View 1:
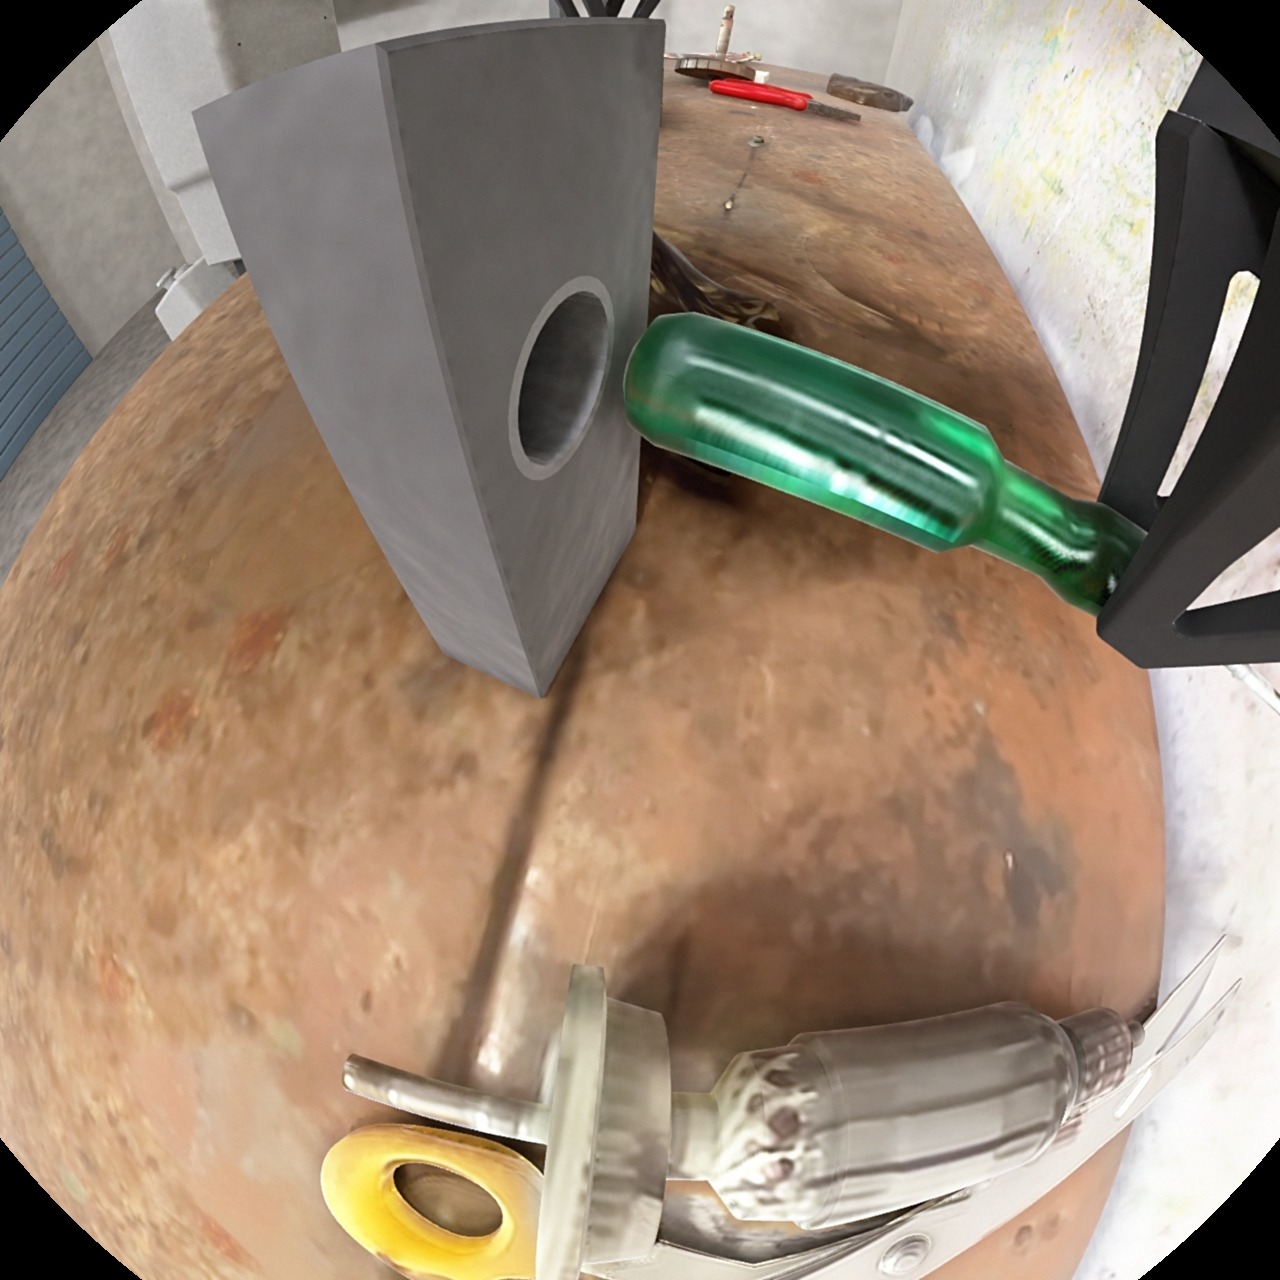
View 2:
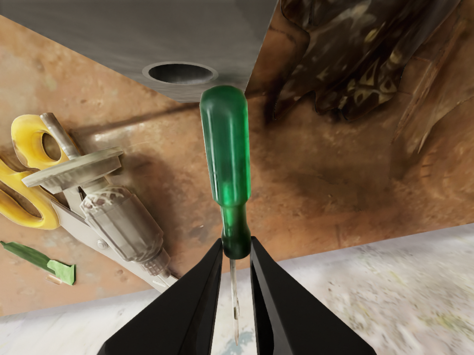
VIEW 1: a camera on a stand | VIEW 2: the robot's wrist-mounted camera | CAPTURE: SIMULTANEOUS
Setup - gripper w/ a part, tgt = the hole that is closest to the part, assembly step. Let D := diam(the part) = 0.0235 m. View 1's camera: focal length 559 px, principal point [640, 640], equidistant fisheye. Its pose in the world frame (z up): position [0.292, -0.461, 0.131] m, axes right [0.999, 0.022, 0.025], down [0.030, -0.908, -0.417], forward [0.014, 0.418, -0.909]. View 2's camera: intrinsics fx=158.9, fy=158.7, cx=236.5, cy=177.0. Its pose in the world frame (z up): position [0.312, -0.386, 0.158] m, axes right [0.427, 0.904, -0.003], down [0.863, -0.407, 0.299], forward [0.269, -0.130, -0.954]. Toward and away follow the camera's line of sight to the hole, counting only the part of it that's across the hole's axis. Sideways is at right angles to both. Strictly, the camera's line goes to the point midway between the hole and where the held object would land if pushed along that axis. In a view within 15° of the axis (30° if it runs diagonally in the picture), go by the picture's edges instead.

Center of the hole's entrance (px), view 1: [567, 379]
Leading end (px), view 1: [632, 366]
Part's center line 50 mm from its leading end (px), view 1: [920, 469]
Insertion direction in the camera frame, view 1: [-0.92, -0.37, 0.15]
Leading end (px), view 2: [221, 86]
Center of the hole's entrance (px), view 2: [182, 75]
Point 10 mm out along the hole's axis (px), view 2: [186, 101]
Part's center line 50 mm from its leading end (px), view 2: [230, 183]
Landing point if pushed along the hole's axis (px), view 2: [221, 78]
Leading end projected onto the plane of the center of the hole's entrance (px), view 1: [616, 361]
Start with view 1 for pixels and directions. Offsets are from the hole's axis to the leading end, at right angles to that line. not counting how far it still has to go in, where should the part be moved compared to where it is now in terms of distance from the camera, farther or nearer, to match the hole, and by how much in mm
nearer, 17 mm
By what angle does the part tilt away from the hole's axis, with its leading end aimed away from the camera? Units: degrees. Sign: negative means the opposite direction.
-1.3
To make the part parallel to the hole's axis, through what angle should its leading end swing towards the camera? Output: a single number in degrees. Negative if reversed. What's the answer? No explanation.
-1.3
